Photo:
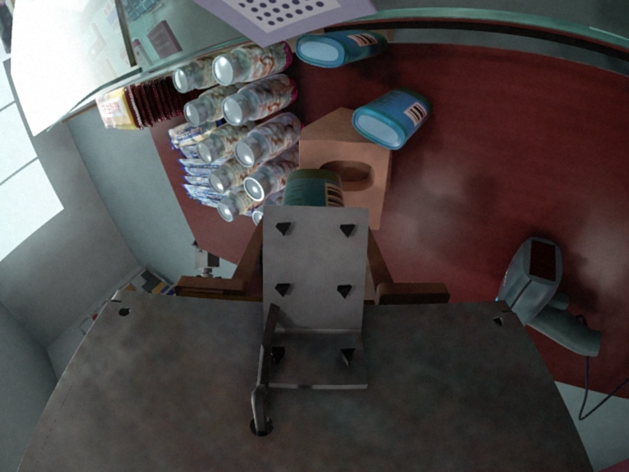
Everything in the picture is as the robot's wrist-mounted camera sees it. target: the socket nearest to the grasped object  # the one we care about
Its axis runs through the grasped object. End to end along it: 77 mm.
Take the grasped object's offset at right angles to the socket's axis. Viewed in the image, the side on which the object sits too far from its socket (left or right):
Left
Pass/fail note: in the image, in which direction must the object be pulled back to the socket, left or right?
Right
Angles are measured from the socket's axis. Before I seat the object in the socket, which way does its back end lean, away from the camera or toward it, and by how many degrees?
Away from the camera, by 5 degrees.
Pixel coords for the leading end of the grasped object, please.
[313, 181]
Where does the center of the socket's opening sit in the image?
[346, 176]
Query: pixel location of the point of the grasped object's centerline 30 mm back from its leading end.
[313, 203]
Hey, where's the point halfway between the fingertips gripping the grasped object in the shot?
[313, 238]
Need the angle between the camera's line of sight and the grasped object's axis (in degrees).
27°
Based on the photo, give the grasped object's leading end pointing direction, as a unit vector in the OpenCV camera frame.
[0.00, -0.60, 0.80]
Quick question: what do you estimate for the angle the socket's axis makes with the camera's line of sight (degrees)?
21°
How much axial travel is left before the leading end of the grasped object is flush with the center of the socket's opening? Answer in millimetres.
7.5 mm
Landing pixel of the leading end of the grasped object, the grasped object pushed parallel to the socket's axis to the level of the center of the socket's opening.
[313, 178]
